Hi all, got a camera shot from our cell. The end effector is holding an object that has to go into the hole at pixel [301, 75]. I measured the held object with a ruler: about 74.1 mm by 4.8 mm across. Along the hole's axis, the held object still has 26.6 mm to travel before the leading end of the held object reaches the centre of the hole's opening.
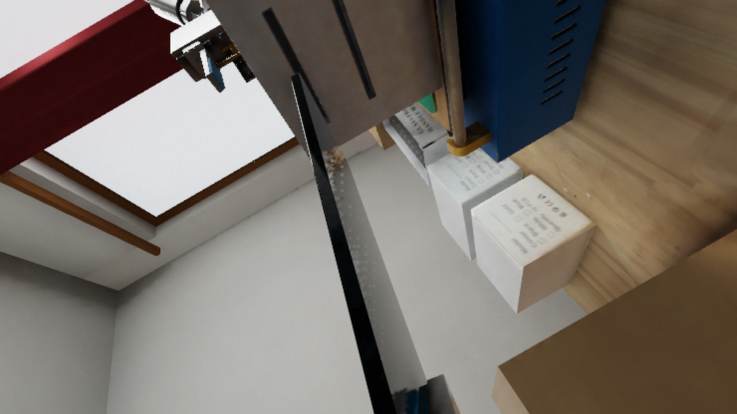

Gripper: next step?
Tilt the object's back end 6 degrees to the right and 5 degrees toward the top of the picture, pivoting on its leading end. Move the object 4 mm to the left and 20 mm toward the top of the picture. Then guide it straight in.

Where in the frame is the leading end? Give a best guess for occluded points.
(323, 125)

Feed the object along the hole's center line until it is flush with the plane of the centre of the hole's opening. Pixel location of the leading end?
(311, 106)

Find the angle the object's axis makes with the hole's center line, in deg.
8 degrees
